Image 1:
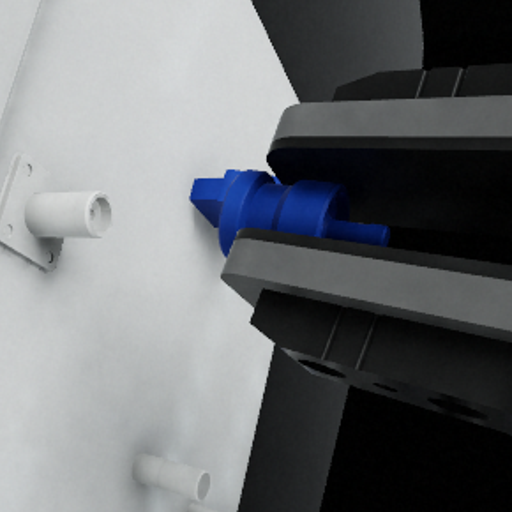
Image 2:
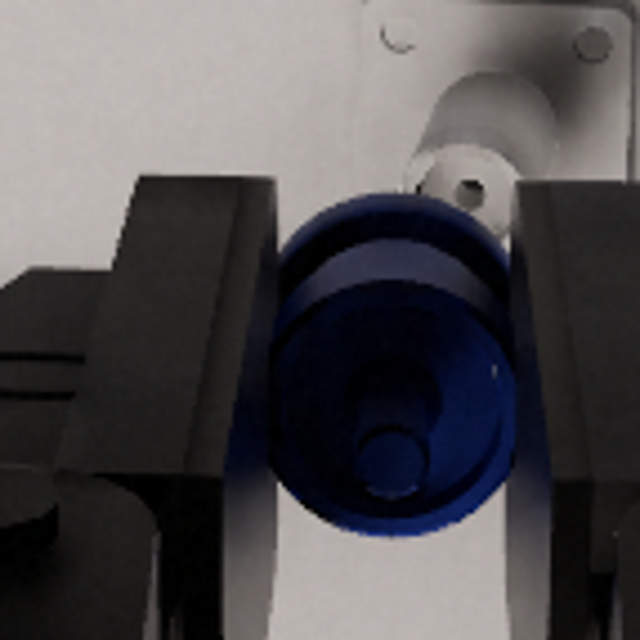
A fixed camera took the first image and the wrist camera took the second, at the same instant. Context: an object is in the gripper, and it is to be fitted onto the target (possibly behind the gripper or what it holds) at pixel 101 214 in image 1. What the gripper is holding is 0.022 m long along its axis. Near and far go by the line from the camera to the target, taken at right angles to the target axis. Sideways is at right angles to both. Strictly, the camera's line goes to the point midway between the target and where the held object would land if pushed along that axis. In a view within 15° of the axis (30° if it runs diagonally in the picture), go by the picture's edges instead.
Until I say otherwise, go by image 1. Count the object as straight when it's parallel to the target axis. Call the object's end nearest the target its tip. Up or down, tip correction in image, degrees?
Down 8.4°
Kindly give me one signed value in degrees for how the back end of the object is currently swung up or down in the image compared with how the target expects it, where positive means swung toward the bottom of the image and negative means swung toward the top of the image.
+8.4°
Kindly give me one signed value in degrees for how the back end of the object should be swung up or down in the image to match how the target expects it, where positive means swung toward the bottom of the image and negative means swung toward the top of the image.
-8.4°
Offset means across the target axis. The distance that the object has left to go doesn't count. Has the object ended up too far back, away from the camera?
Yes
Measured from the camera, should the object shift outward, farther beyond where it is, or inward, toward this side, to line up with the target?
Inward
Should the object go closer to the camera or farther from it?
Closer
